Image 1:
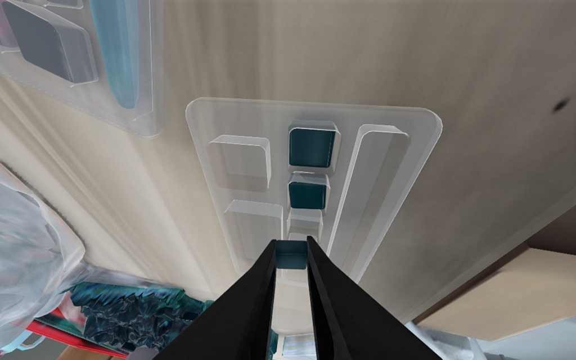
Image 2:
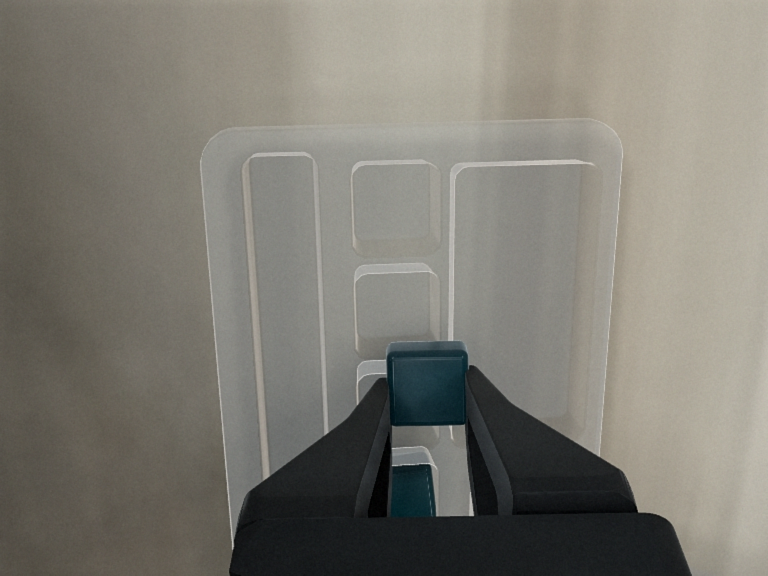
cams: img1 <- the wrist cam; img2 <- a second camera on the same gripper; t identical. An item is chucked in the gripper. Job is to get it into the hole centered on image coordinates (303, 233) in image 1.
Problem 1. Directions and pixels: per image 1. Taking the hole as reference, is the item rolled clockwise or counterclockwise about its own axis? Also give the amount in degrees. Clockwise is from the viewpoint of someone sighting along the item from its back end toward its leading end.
counterclockwise, 1 deg
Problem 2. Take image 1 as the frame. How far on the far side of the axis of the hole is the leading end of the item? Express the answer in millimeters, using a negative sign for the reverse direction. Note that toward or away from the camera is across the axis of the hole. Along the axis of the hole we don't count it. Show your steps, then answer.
Image 1: leading end at (291, 247), hole at (303, 233)
Image 2: leading end at (426, 375), hole at (398, 413)
Let g be the gap along the axis, d the offset away from image 1's camera, and s the offset to the right in image 1
s ≈ -6.7 mm
In image 1 it looks 10.2 mm out along the axis: 0.8 g + 0.61 d + 0.02 s = 10.2
In image 2 it looks -7.5 mm out along the axis: 0.46 g - 0.86 d - 0.21 s = -7.5
Solving: g = 3.6 mm, d = 12.3 mm
=> 12.3
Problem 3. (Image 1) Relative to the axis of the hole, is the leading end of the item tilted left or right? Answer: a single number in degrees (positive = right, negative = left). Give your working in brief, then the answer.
Leading end at (291, 247)
10 mm back along its center line: (291, 262)
If it were straight, that would be at (289, 262)
The difference has a component of 1.9 px right
At about 1.63 px/mm, that's 1.9 / 1.63 = 1.2 mm
Its back end leans asin(1.2 / 10) = 7° that way, so its leading end points left
=> -7
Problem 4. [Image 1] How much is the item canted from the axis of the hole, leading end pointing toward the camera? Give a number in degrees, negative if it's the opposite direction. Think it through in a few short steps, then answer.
Leading end at (291, 247)
10 mm back along its center line: (291, 262)
If it were straight, that would be at (289, 262)
The difference has a component of 0.1 px away from the camera
At about 0.85 px/mm, that's 0.1 / 0.85 = 0.1 mm
Its back end leans asin(0.1 / 10) = 1° that way, so its leading end points toward the camera
=> 1
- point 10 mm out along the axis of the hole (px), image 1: (302, 247)
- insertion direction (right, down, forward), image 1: [0.14, -0.58, 0.80]
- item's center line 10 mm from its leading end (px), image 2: (428, 391)
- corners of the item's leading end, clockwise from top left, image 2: (386, 340), (465, 338), (465, 410), (389, 412)
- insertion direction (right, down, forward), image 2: [-0.10, -0.31, 0.95]
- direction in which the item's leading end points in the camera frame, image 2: [0.02, -0.29, 0.96]
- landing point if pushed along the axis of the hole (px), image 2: (424, 370)
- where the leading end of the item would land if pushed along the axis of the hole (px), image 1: (292, 242)
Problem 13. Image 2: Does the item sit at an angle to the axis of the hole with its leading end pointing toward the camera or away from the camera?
away
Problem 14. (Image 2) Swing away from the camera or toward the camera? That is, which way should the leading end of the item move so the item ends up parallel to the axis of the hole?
toward
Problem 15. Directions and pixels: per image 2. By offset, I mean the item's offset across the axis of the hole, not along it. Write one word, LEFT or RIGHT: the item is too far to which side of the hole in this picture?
RIGHT
